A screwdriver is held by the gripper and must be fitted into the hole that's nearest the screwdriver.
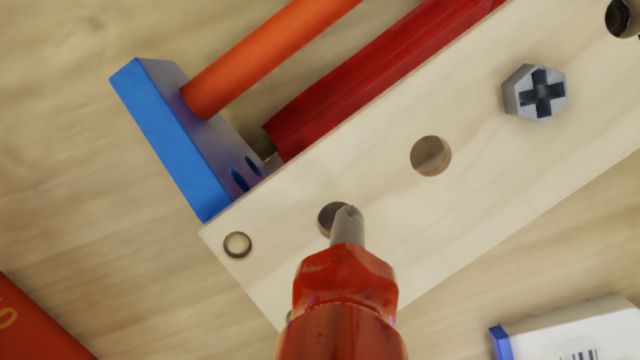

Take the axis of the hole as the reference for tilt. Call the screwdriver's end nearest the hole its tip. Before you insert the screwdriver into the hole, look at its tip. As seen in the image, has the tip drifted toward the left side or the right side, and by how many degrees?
The right side, 7 degrees

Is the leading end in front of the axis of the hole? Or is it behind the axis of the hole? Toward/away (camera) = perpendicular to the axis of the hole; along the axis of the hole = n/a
In front

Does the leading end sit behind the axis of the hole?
No

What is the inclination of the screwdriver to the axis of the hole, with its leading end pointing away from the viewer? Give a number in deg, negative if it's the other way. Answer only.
-4

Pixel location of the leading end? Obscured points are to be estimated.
[349, 209]

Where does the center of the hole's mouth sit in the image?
[337, 221]

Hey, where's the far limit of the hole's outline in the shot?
[342, 240]

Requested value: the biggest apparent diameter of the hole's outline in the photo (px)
41

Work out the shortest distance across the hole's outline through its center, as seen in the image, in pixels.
38

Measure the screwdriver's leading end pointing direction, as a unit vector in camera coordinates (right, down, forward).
[0.08, -0.30, 0.95]

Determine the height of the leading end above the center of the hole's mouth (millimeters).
8.9

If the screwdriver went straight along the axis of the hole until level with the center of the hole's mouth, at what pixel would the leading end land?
[347, 202]
